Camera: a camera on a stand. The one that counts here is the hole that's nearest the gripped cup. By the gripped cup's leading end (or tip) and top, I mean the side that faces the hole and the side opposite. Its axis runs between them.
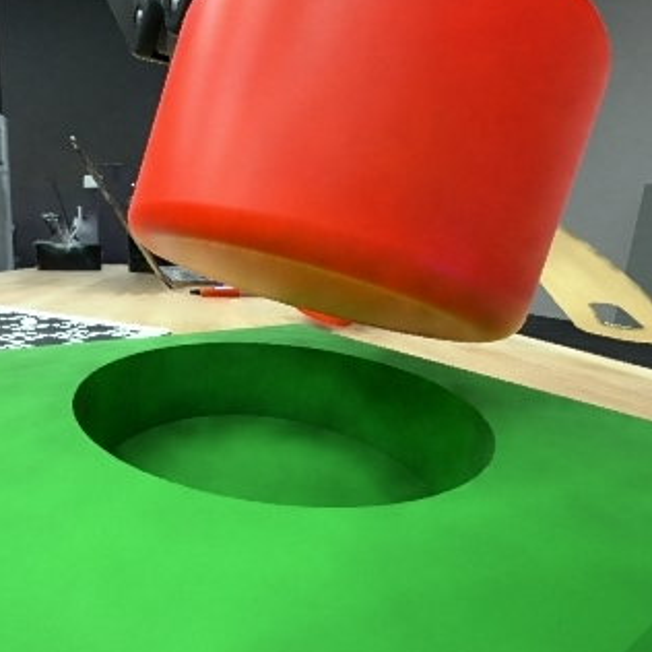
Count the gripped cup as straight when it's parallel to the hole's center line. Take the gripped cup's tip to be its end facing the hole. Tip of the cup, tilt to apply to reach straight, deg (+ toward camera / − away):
-13.2°
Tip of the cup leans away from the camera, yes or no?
No
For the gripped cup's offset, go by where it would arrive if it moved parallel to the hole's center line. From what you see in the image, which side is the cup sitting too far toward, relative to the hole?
The right
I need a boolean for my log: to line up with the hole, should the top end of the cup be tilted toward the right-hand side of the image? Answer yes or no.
no
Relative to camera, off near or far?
Far
